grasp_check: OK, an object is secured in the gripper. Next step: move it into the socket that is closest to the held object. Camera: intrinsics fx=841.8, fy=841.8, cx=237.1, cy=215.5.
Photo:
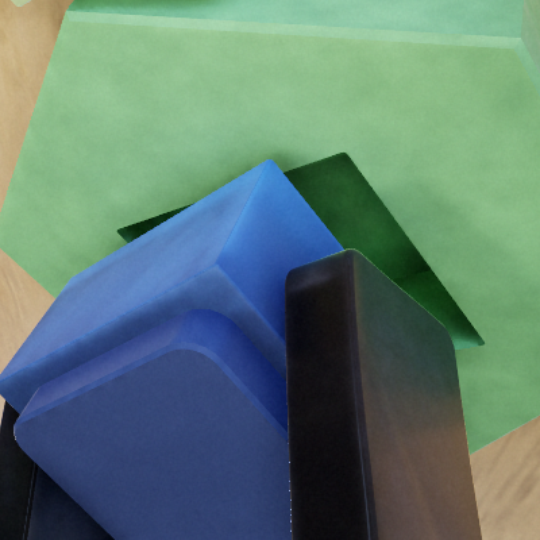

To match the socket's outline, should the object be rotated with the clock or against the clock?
with

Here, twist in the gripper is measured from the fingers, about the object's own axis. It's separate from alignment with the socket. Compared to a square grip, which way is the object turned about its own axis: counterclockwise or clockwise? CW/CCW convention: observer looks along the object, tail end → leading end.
Counterclockwise

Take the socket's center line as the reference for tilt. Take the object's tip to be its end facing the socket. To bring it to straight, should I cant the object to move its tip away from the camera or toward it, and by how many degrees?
Tip toward the camera, 13°

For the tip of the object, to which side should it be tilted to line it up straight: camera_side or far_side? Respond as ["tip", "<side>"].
["tip", "camera_side"]

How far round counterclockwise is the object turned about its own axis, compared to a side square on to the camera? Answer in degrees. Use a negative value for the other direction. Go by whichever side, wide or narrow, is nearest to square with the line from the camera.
-34

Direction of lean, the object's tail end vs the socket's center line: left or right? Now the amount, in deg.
3 degrees left

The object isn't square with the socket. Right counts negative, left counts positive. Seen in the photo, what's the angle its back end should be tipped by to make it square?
-3°

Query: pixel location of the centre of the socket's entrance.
[297, 286]

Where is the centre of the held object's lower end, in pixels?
[249, 323]

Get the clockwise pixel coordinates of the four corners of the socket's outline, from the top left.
[115, 230], [345, 150], [486, 344], [263, 382]

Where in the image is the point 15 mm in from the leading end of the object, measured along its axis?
[210, 415]

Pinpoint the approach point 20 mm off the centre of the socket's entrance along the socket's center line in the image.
[256, 430]

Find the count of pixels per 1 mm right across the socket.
8.3

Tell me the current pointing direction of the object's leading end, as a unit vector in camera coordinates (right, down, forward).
[0.27, -0.52, 0.81]

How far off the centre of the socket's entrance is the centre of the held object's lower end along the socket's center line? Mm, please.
7.0 mm

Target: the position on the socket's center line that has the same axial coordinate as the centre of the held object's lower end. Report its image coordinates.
[284, 332]

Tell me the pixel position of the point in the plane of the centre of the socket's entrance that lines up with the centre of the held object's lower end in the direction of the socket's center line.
[263, 277]
